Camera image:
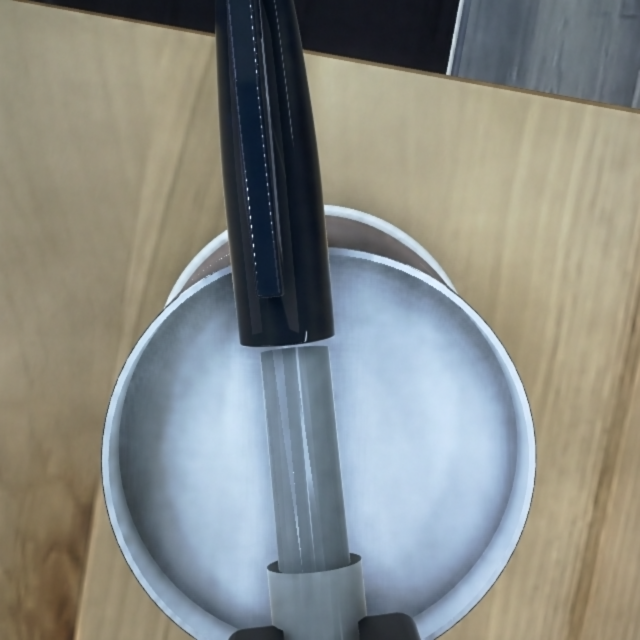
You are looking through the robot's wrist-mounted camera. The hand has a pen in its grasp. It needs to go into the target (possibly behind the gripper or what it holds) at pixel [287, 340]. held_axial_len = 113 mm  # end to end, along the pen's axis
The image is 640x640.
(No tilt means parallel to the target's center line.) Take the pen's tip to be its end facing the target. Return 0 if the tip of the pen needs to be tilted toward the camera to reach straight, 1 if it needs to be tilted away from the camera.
0
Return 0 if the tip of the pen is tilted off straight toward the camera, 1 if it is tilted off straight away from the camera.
1
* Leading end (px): [294, 350]
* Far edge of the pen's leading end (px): [294, 353]
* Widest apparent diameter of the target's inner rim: 80 px
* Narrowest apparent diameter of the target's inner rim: 8 px
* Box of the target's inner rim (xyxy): [248, 335, 327, 346]
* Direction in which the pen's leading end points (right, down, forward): [-0.10, -0.99, 0.12]
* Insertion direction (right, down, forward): [-0.09, -0.99, -0.08]
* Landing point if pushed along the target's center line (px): [293, 340]
